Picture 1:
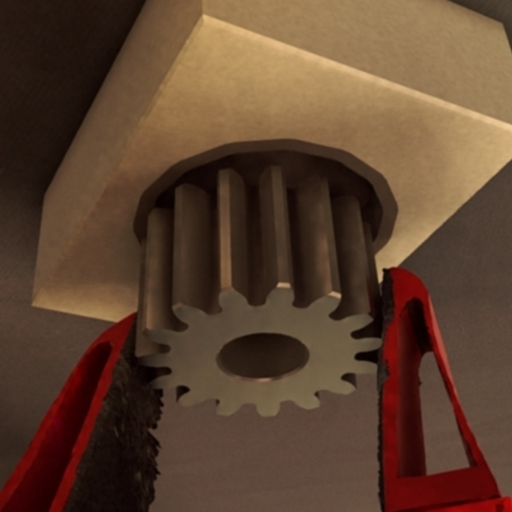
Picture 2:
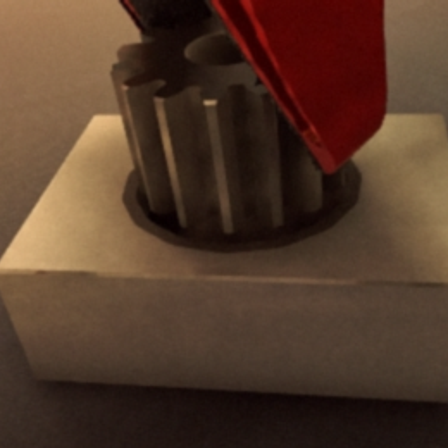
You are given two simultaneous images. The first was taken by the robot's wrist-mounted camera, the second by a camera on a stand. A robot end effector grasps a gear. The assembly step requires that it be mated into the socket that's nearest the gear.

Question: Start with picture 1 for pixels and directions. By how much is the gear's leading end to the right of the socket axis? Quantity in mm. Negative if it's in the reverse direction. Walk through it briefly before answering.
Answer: Leading end at (257, 240), socket at (267, 226)
Gap along the axis ≈ 3.4 mm
Pushed straight in, it lands at (256, 226)
Its miss has a component of 10.8 px to the left
Scale that way ≈ 5.29 px/mm
Offset = 10.8 / 5.29 = 2.0 mm
Answer: -2.0

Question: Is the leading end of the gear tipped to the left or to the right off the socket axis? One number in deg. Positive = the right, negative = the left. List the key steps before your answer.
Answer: Leading end at (257, 240)
20 mm back along its center line: (261, 331)
If it were straight, that would be at (262, 334)
The difference has a component of 0.9 px to the left
At about 5.78 px/mm, that's 0.9 / 5.78 = 0.2 mm
Its tail end leans asin(0.2 / 20) = 1° that way, so its leading end points to the right
Answer: 1
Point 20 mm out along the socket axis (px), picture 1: (273, 317)
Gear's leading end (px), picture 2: (243, 171)
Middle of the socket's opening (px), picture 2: (241, 180)
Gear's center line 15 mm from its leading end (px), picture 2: (235, 101)
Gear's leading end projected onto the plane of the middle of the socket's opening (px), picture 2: (244, 185)

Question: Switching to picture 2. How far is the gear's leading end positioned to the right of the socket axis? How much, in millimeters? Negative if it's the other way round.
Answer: 0.6

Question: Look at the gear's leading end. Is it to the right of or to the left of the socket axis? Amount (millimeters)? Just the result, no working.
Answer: 0.6 mm right
